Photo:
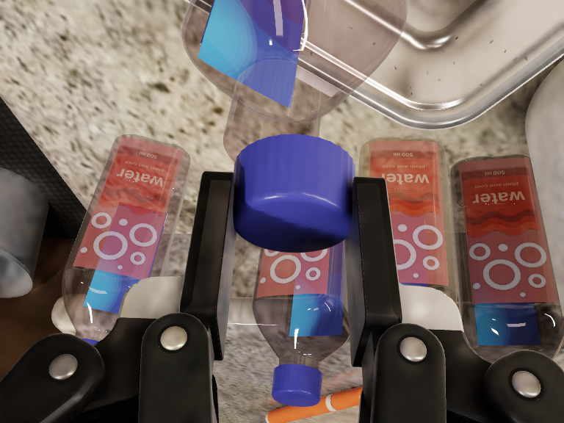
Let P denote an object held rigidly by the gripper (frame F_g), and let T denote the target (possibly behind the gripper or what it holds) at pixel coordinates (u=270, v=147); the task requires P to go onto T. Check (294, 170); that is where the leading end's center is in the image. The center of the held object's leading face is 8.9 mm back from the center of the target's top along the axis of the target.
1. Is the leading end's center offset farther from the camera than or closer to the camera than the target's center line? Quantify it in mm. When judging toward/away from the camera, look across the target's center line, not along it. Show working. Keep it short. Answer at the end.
Leading end at (294, 170), target at (270, 147)
Gap along the axis ≈ 8.9 mm
Pushed straight on, it lands at (297, 145)
Its miss has a component of 6.1 px closer to the camera
Scale that way ≈ 2.52 px/mm
Offset = 6.1 / 2.52 = 2.4 mm
Answer: 2.4 mm closer
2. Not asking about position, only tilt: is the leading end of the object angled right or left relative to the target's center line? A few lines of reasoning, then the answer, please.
Leading end at (294, 170)
10 mm back along its center line: (293, 204)
If it were straight, that would be at (290, 202)
The difference has a component of 3.1 px right
At about 4.06 px/mm, that's 3.1 / 4.06 = 0.8 mm
Its tail end leans asin(0.8 / 10) = 5° that way, so its leading end points left
Answer: left
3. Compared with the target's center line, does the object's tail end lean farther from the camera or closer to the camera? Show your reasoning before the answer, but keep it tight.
If it were straight, the object would be seen about 50° from end-on
It's seen about 56° from end-on
Its tail end leans 56 - 50 = 6° farther from the camera, so its leading end points closer to the camera
Answer: farther
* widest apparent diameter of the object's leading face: 121 px
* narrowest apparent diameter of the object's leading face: 67 px
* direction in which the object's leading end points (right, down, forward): [0.04, -0.87, 0.49]
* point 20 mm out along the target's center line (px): (260, 207)
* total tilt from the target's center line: 7 degrees
